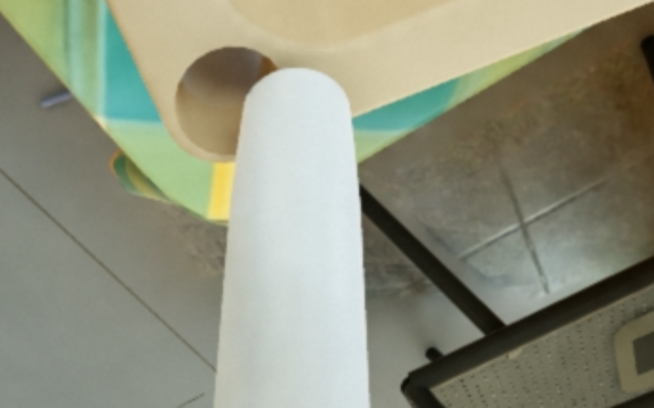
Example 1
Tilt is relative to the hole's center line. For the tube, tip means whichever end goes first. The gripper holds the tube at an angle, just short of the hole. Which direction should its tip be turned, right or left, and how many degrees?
Left, 14 degrees
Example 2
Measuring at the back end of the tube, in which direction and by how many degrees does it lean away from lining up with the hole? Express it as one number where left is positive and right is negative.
+14°
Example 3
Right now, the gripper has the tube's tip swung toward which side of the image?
Right
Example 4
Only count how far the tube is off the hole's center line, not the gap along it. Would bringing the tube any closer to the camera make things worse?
No
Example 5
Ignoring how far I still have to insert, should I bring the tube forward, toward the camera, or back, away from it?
I should bring it forward.
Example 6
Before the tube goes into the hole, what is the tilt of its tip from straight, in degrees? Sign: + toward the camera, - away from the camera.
+5°
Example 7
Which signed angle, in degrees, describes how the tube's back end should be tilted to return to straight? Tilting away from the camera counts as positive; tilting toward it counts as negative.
-5°
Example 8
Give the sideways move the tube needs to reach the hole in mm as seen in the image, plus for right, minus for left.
-8.4 mm
